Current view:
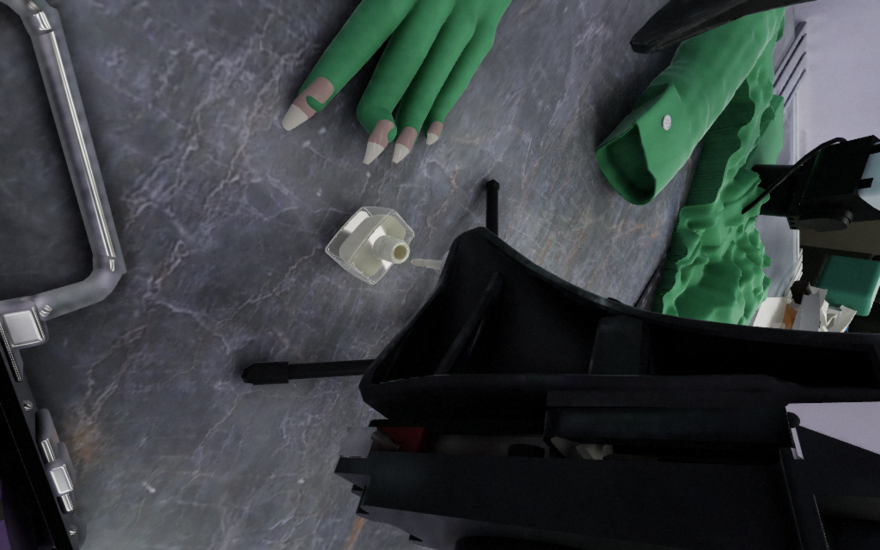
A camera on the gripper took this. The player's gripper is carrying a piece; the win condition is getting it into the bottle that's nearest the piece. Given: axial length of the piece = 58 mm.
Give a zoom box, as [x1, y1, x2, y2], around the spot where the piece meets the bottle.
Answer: [360, 230, 460, 330]
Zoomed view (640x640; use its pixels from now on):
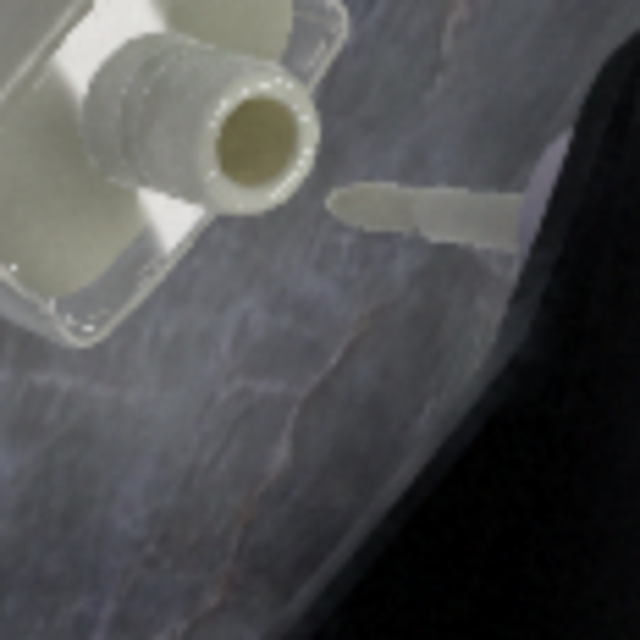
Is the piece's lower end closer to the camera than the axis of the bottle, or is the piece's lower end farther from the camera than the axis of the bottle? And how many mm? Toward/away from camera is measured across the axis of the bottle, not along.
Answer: farther, 3 mm
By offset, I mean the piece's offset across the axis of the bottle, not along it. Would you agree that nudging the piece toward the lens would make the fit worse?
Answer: No
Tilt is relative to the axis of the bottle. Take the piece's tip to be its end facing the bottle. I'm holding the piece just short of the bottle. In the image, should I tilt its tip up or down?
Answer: Up
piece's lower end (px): (340, 201)
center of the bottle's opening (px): (258, 142)
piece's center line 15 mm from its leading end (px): (480, 218)
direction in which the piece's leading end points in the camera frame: [-0.67, -0.10, 0.73]
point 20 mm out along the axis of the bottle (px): (429, 192)
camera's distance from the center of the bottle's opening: 20.4 cm
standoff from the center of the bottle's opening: 7 mm
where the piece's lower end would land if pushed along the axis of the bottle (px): (279, 183)
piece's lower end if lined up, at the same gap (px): (319, 160)
